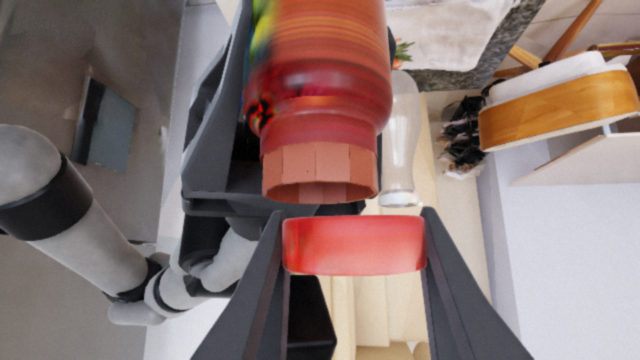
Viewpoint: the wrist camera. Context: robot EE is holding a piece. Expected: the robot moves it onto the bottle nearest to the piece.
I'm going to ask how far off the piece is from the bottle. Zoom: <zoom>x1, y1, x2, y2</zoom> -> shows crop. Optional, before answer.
<zoom>200, 40, 520, 360</zoom>
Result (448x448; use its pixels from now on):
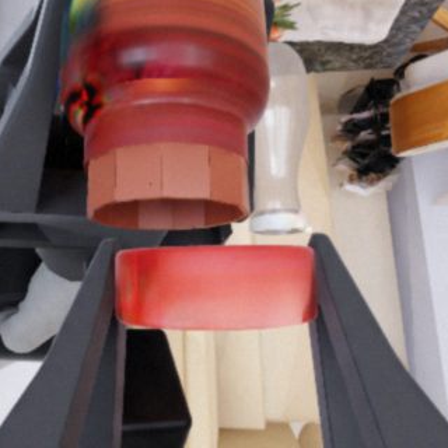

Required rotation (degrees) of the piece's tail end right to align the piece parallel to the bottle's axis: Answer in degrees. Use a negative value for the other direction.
-0.2

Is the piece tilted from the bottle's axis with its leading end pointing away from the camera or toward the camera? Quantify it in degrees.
toward, 5.6°

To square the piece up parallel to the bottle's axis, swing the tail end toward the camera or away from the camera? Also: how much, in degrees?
toward, 5.6°
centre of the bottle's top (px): (167, 216)
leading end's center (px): (212, 248)
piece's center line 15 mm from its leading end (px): (214, 312)
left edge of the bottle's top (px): (87, 218)
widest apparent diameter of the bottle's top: 162 px
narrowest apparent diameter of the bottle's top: 33 px
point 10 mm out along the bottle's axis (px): (167, 256)
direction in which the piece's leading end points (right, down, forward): [-0.02, -0.99, 0.15]

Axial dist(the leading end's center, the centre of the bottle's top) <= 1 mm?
no
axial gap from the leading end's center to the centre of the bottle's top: 9 mm
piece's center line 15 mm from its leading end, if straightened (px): (214, 312)
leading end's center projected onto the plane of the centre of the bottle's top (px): (211, 214)
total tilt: 5.6°
